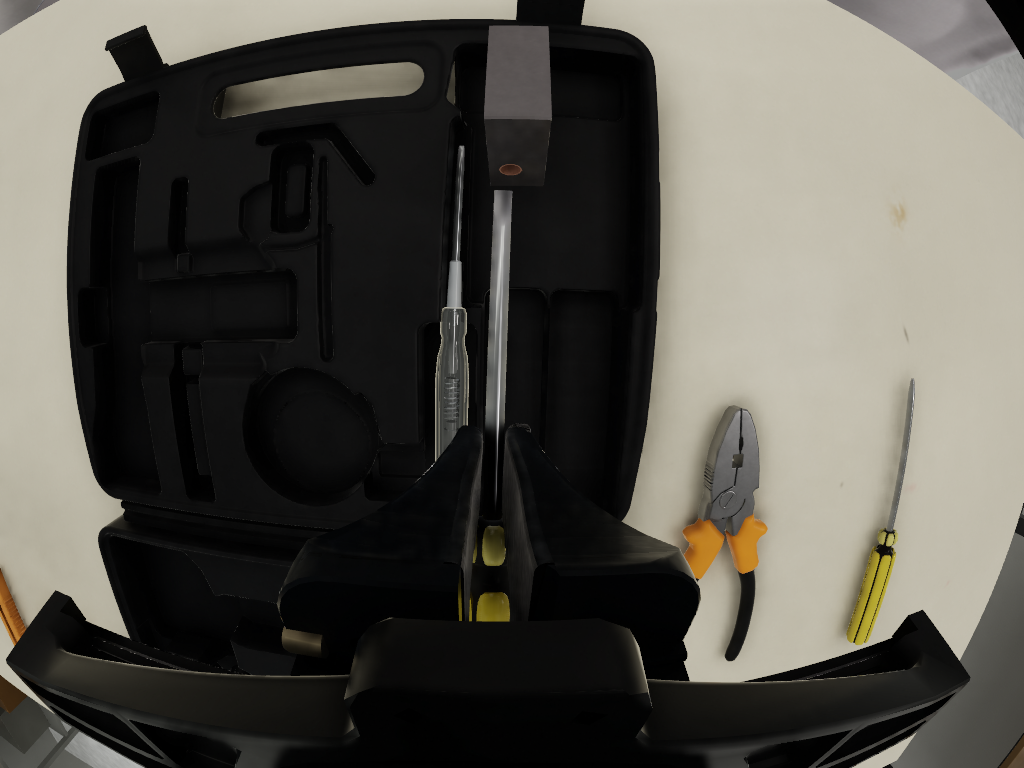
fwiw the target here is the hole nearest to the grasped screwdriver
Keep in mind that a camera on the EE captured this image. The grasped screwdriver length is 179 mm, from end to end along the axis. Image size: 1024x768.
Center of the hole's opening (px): (510, 169)
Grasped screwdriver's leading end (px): (503, 191)
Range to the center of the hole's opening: 14.0 cm
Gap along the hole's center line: 7 mm
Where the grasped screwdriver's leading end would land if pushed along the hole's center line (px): (503, 169)
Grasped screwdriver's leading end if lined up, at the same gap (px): (510, 191)
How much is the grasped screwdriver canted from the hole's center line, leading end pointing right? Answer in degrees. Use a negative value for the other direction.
1
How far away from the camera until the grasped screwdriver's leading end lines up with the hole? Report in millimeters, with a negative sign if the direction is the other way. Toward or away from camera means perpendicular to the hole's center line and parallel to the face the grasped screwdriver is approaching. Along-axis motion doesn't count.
0
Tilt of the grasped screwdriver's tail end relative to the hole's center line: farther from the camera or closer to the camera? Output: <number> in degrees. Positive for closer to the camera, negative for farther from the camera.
-3
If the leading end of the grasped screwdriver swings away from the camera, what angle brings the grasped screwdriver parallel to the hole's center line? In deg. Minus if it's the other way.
3
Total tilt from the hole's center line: 3°
